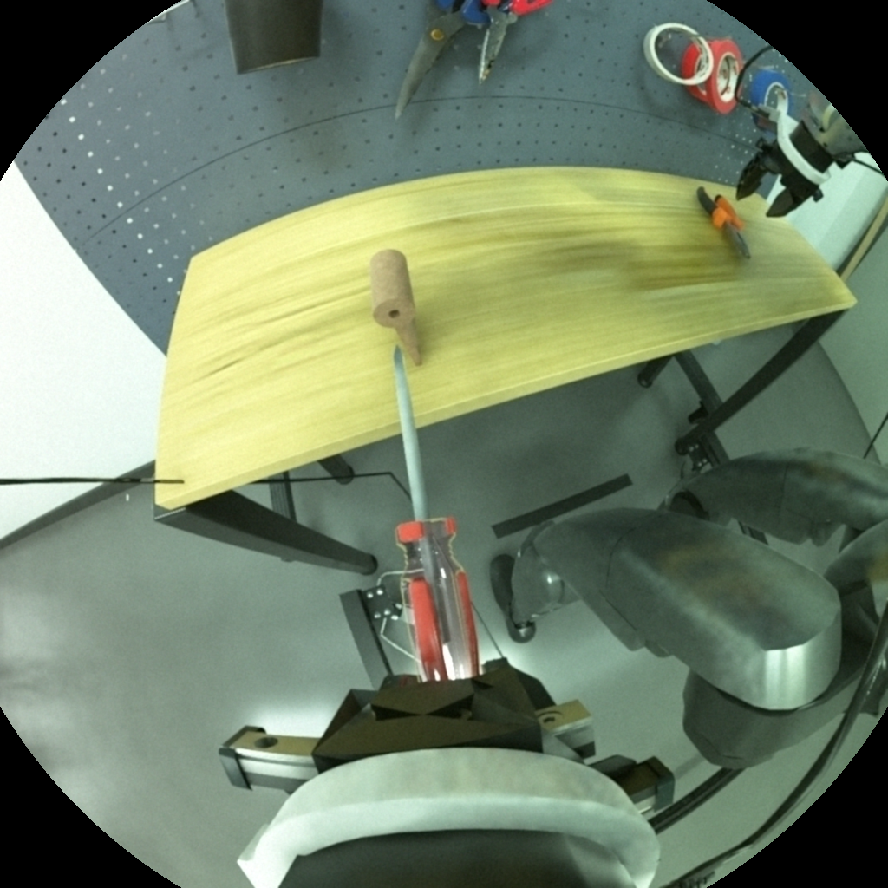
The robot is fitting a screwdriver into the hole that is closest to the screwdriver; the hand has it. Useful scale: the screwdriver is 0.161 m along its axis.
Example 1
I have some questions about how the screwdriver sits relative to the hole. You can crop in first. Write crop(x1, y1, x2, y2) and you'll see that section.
crop(340, 300, 440, 400)
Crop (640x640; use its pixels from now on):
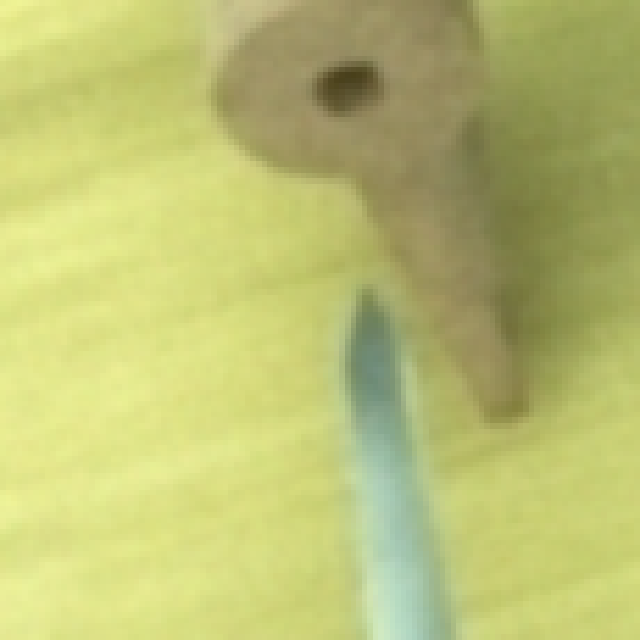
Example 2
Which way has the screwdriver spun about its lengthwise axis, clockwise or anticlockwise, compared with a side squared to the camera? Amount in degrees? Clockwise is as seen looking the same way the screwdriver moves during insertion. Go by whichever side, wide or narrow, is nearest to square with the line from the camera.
Hard to tell from this view: probably between 3° clockwise and 27° anticlockwise. A closer look or another angle would help.
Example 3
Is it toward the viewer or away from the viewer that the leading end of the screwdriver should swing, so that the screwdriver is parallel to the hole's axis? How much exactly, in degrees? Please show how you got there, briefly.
If it were straight, the screwdriver would be seen about 50° from end-on
It's seen about 57° from end-on
Its back end leans 57 - 50 = 7° away from the viewer, so its leading end points toward the viewer
=> Away, 7°
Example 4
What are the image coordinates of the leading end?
(368, 290)
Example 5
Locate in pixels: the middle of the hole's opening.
(350, 89)
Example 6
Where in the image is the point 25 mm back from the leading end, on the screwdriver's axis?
(410, 599)
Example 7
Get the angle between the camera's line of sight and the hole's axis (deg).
45°
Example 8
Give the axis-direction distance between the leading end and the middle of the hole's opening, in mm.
20.6 mm
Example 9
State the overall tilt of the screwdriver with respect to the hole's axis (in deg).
7°
